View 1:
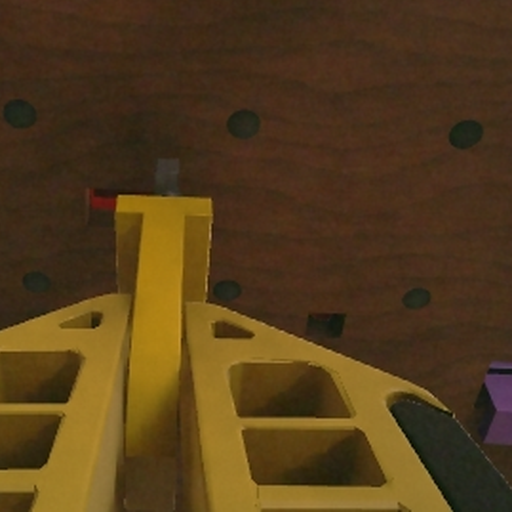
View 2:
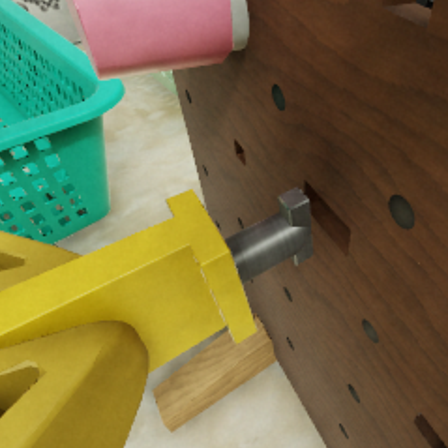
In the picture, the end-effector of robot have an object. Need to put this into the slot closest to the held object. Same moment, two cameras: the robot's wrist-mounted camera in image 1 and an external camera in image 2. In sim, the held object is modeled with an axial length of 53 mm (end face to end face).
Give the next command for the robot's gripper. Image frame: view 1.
Swing the object's tail end 4° closer to the camera, pivoting on its leading end. Shift the object 6.1 mm left and 10.9 mm farther from the camera. Then guide it straight in.
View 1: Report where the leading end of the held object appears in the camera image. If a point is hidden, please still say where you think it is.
(167, 194)
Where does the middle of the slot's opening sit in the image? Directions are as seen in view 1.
(132, 209)
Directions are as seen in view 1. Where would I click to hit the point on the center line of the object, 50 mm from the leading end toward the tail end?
(151, 462)
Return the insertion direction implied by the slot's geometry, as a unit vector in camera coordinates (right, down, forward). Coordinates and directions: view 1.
[0.01, -0.55, 0.84]
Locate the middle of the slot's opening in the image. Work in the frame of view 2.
(325, 217)
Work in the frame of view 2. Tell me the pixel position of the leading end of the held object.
(306, 222)
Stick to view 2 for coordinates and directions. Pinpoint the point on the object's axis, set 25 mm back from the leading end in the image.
(161, 299)
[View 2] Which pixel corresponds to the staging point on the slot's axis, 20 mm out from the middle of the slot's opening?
(240, 258)
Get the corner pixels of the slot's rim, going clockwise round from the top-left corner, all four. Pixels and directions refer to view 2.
(304, 179), (351, 231), (348, 257), (304, 206)
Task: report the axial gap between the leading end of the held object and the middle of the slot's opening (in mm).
9.3 mm
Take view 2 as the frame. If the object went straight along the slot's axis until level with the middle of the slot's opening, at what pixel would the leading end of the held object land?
(347, 203)
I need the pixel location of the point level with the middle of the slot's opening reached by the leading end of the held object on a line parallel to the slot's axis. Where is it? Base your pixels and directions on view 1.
(169, 165)
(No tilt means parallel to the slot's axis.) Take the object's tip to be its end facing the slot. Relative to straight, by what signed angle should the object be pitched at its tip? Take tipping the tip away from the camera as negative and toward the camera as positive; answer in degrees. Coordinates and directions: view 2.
-3°
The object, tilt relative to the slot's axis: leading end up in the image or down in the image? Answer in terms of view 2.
up
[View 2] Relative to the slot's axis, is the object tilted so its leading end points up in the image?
yes
